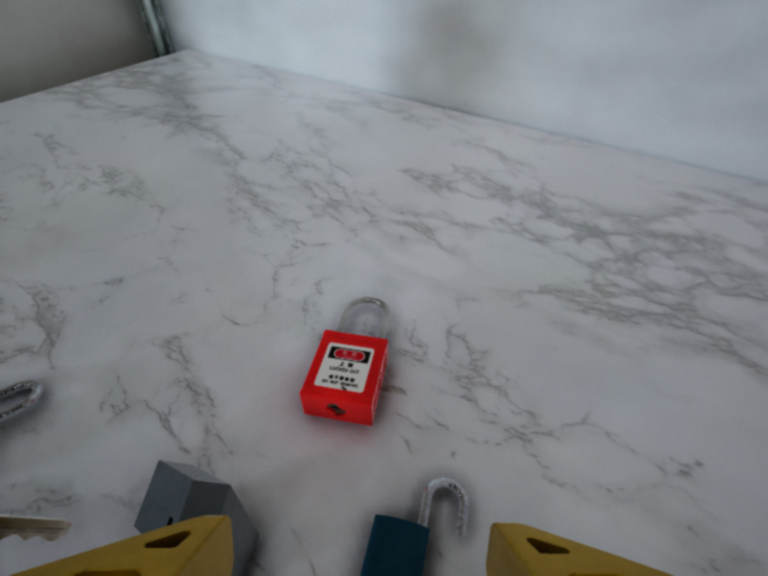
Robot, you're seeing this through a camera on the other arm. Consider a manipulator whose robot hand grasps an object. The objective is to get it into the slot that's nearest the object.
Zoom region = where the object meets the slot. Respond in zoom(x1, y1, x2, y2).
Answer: zoom(0, 346, 230, 576)
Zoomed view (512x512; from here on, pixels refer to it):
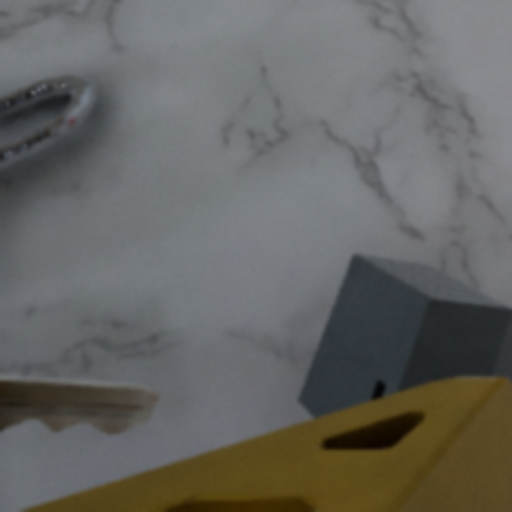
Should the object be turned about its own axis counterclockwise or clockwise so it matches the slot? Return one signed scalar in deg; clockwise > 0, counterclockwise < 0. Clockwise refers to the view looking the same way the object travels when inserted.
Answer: 2
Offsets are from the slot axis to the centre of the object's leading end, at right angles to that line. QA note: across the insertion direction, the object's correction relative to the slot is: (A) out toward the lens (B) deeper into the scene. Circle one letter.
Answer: B
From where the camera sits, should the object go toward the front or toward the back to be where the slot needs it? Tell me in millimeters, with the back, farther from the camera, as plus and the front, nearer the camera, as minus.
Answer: +3.7 mm
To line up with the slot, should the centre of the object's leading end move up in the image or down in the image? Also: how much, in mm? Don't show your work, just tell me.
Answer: Up, 1.3 mm
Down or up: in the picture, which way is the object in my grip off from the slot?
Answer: down
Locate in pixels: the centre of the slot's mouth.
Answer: [373, 407]
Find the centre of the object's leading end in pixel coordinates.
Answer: [153, 407]
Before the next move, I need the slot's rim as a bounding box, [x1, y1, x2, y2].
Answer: [359, 378, 386, 437]
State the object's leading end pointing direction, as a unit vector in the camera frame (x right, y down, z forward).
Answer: [0.67, 0.39, 0.63]
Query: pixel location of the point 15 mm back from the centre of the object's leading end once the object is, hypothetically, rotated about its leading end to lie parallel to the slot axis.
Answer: [15, 401]
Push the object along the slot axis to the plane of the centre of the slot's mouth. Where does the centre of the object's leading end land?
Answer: [380, 418]
